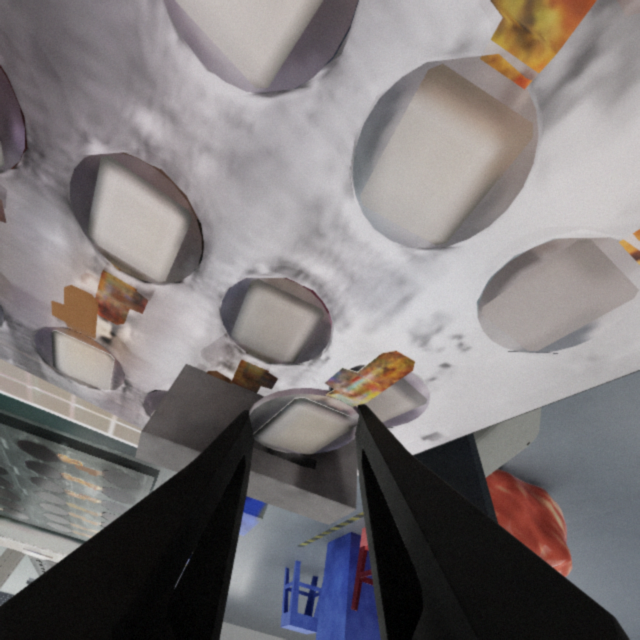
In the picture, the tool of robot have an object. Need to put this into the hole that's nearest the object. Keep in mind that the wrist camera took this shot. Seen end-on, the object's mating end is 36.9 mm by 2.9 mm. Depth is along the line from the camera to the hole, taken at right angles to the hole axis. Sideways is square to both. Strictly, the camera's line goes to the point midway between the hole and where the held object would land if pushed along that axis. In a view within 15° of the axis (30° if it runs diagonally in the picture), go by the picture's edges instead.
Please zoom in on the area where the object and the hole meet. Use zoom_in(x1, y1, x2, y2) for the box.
zoom_in(190, 300, 450, 560)
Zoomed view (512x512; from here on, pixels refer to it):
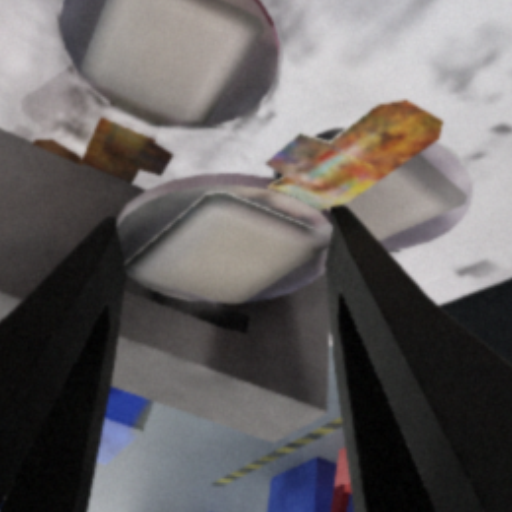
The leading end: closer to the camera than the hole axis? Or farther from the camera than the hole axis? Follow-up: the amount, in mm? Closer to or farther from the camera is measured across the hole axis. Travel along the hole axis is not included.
0.0 mm
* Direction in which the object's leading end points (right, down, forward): [-0.58, 0.60, 0.55]
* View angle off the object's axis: 36°
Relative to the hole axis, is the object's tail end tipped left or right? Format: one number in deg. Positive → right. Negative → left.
7
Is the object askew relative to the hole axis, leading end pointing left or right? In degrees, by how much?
Left, 7°
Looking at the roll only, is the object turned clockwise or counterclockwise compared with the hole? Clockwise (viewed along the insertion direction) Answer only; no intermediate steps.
Counterclockwise
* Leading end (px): (169, 290)
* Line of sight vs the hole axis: 30°
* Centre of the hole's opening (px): (166, 295)
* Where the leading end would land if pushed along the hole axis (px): (165, 294)
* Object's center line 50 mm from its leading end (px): (326, 173)
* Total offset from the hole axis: 0.2 mm
